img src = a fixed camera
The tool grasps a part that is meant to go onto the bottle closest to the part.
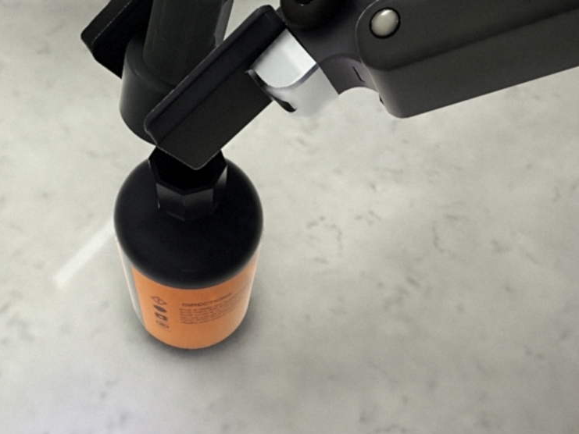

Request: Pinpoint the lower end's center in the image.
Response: x=167, y=113
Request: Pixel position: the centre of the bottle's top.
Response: x=187, y=161
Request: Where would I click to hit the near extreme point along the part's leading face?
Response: x=171, y=151
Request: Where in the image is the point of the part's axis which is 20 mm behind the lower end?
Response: x=182, y=51
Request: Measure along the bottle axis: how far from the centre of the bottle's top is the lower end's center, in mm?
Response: 5 mm
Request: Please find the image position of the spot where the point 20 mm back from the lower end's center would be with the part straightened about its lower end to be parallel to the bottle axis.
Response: x=162, y=59
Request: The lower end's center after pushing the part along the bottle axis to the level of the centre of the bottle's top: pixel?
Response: x=168, y=124
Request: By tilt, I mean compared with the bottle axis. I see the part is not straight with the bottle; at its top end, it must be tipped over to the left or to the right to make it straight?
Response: It must be tipped to the left.
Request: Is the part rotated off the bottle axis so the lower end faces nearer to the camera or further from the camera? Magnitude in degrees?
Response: 9° nearer
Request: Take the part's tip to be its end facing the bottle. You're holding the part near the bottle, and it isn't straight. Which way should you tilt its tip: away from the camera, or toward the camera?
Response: away
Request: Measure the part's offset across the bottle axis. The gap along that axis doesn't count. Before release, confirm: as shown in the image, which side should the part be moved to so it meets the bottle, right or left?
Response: Right
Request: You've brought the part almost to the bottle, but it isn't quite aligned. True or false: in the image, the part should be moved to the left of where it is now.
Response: False
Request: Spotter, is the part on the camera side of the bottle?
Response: No
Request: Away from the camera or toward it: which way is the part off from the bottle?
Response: away
